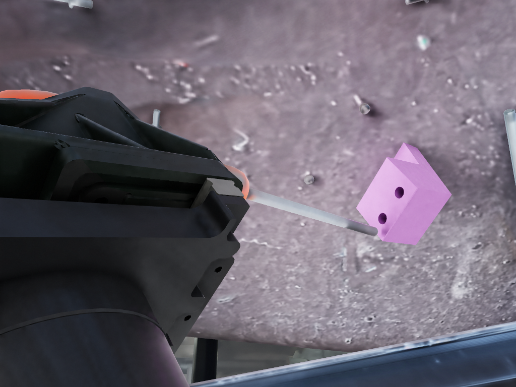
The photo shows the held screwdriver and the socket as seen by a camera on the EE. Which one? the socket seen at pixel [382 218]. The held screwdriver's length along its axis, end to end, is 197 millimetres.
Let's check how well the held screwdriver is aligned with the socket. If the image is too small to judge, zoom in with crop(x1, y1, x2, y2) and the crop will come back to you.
crop(300, 160, 400, 260)
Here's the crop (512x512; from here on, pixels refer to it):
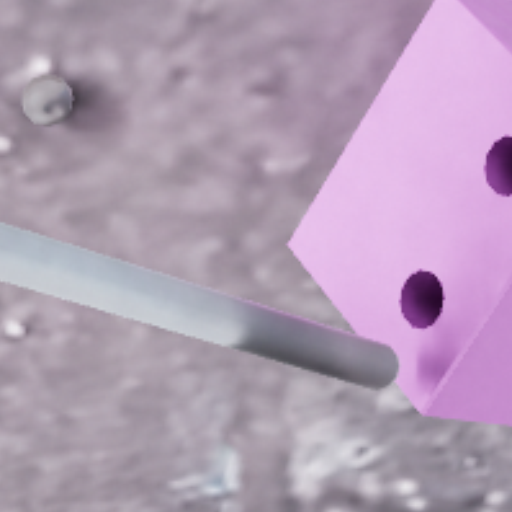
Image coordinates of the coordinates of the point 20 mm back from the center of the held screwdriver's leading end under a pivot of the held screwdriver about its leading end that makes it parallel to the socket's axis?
(247, 351)
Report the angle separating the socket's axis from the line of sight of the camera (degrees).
46°
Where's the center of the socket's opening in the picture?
(421, 299)
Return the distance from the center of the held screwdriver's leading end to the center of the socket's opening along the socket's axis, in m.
0.0053 m
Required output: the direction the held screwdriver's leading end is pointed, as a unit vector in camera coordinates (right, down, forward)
[0.83, 0.26, 0.48]
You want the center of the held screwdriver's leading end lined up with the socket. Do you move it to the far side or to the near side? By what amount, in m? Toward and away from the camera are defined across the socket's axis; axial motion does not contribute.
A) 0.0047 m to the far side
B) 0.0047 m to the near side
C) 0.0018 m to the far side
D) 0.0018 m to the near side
C
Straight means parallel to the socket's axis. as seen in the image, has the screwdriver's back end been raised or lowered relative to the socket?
it's been raised.
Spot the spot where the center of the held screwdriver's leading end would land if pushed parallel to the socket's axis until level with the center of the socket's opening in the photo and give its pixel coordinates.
(424, 374)
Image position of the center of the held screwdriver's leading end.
(388, 369)
